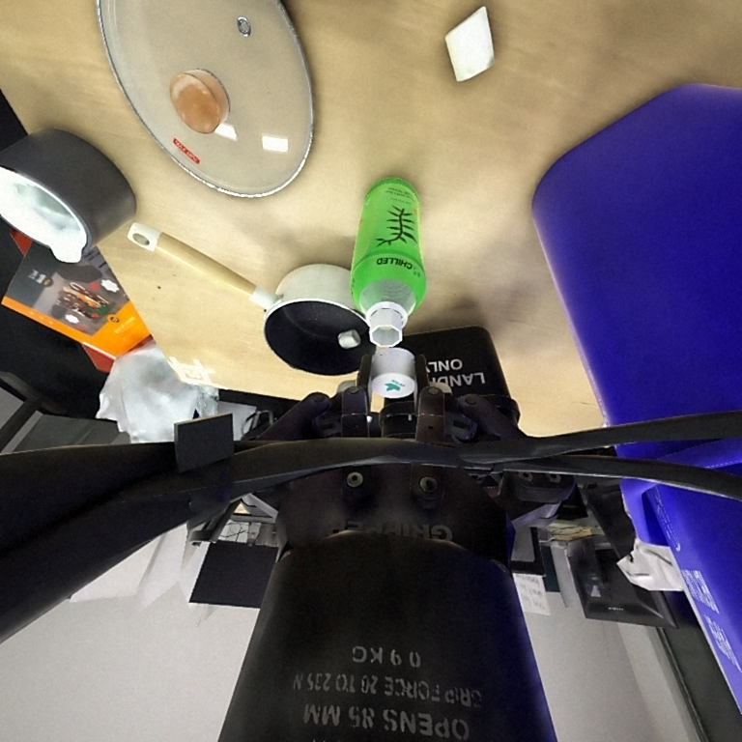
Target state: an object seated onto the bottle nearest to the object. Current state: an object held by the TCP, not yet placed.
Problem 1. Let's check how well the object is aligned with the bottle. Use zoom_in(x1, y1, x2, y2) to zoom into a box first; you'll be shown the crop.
zoom_in(340, 310, 450, 420)
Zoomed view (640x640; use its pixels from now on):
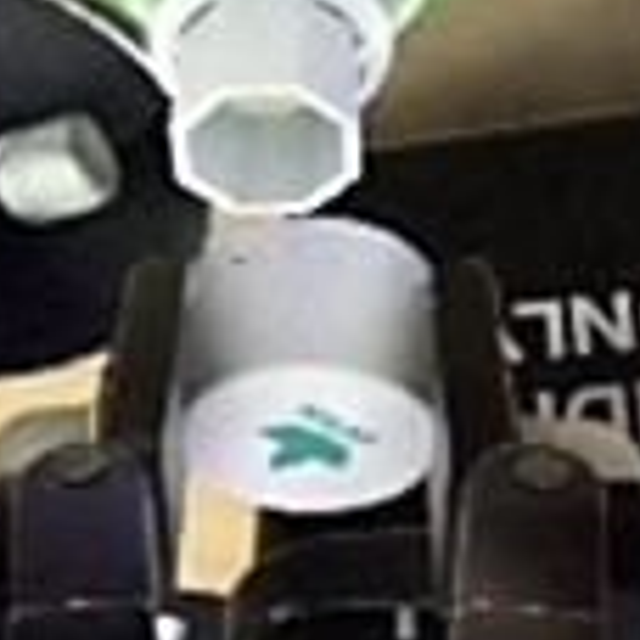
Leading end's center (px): [309, 297]
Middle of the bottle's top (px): [264, 152]
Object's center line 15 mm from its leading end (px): [308, 403]
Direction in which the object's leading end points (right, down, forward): [0.05, -0.81, 0.58]
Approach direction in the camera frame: [0.06, -0.81, 0.59]
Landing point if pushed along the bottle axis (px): [312, 143]
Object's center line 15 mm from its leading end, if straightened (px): [307, 402]
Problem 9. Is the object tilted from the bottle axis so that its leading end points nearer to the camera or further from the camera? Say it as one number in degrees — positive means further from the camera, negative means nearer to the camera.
-0.5
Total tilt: 0.7°
